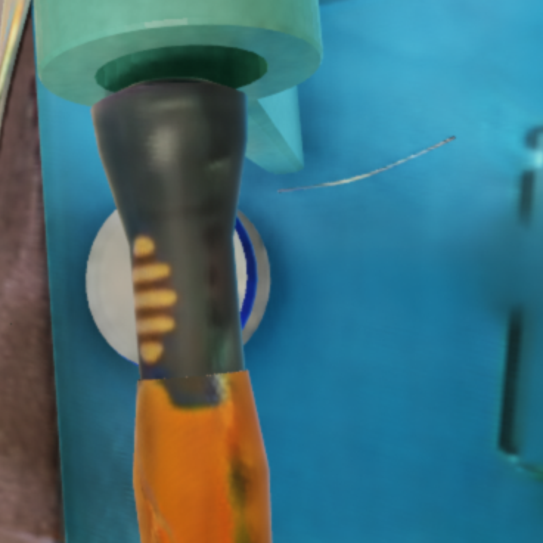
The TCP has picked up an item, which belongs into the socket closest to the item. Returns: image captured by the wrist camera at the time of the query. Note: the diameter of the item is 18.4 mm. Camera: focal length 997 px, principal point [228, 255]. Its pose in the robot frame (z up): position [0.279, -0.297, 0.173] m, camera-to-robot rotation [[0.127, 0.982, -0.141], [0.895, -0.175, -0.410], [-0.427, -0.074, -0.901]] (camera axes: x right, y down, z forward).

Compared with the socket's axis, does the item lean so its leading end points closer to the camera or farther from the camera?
Closer
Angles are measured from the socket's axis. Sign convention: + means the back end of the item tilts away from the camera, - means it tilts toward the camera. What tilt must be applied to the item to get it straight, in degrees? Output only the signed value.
-1.7
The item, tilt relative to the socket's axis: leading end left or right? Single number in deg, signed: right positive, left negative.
-0.6
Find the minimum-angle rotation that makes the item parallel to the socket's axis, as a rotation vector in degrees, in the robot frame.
[0, -2, 0]
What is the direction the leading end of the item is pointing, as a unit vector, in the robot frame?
[-1.00, 0.06, 0.03]
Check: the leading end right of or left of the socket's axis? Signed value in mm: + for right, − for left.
-2
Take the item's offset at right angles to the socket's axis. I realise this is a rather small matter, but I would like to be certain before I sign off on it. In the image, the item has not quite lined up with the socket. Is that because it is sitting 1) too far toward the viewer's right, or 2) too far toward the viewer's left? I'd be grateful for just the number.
2
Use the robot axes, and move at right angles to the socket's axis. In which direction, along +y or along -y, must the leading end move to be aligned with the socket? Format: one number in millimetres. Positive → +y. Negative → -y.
0
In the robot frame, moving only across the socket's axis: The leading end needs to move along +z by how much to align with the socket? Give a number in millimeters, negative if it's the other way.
-4
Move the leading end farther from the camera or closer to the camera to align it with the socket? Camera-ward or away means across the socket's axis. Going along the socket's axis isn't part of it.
Farther
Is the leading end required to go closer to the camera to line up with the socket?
No
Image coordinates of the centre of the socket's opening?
[182, 74]
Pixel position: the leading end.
[168, 88]
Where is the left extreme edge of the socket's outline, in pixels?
[94, 79]
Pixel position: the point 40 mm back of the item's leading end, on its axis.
[197, 432]
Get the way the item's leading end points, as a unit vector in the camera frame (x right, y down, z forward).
[-0.09, -0.99, 0.09]
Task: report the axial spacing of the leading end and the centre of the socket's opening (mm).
3 mm
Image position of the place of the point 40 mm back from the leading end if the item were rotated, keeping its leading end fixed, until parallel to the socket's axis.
[193, 433]
